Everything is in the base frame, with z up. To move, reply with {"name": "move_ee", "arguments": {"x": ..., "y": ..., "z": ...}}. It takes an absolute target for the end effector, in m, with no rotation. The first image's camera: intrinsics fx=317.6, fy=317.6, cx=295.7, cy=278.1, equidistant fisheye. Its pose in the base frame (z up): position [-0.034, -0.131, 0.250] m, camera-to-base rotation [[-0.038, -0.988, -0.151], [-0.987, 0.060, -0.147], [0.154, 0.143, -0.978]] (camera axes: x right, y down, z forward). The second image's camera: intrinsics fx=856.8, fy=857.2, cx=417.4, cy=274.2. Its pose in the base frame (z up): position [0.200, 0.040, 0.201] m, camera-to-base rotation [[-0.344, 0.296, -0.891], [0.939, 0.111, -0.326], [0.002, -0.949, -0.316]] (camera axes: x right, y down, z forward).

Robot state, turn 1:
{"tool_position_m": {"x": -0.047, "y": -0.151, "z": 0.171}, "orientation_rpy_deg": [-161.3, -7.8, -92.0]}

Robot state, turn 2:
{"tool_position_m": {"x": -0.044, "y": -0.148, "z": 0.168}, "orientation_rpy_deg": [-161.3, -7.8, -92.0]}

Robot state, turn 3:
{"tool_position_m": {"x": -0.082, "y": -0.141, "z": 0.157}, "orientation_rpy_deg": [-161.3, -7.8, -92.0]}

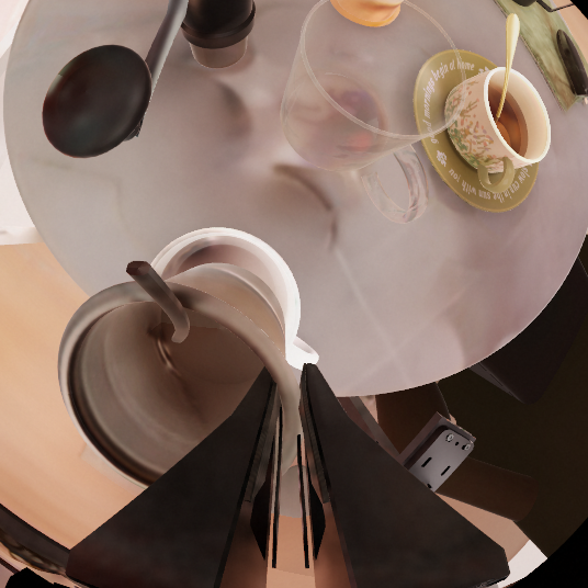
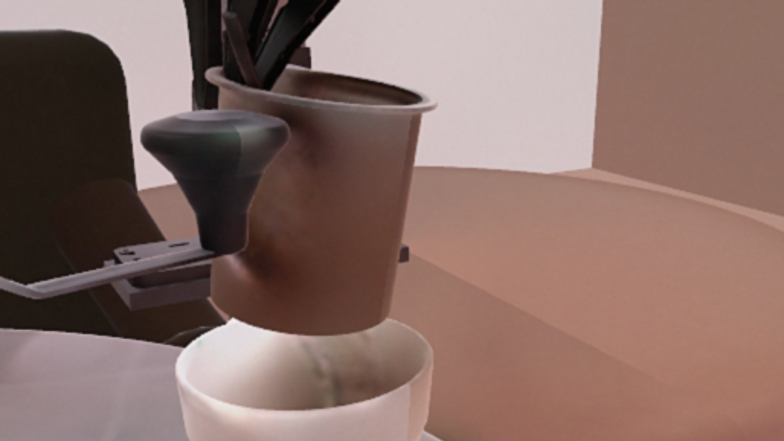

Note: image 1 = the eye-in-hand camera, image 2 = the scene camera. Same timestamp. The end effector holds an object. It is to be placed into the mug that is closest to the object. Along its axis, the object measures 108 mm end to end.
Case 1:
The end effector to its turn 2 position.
{"name": "move_ee", "arguments": {"x": -0.044, "y": -0.148, "z": 0.168}}
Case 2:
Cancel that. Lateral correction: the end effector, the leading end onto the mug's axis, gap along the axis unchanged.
{"name": "move_ee", "arguments": {"x": -0.079, "y": -0.138, "z": 0.157}}
